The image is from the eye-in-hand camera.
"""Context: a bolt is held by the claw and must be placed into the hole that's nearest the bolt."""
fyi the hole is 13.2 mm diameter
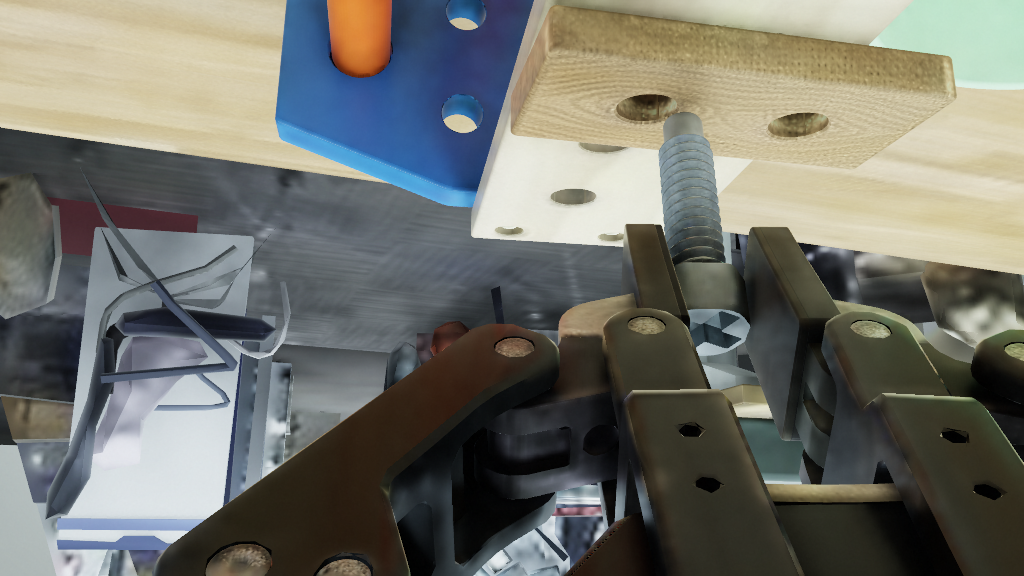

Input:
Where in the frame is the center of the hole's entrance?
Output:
[646, 109]
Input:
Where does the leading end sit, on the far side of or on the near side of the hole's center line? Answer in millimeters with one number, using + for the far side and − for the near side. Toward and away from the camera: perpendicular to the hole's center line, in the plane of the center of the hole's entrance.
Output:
-0.6
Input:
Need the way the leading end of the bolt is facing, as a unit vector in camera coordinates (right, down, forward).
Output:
[0.03, -0.83, 0.55]
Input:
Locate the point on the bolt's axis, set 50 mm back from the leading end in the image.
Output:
[702, 323]
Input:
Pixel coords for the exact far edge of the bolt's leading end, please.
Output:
[682, 137]
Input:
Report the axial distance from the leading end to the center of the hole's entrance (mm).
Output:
4.4 mm
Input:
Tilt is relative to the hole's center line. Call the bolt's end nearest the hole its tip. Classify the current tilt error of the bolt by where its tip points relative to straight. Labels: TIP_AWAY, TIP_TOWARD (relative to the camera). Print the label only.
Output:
TIP_AWAY
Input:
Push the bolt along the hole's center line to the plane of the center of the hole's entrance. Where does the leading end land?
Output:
[681, 105]
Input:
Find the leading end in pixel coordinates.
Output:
[682, 124]
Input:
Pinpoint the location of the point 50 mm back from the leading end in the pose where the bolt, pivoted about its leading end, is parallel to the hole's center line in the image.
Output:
[691, 352]
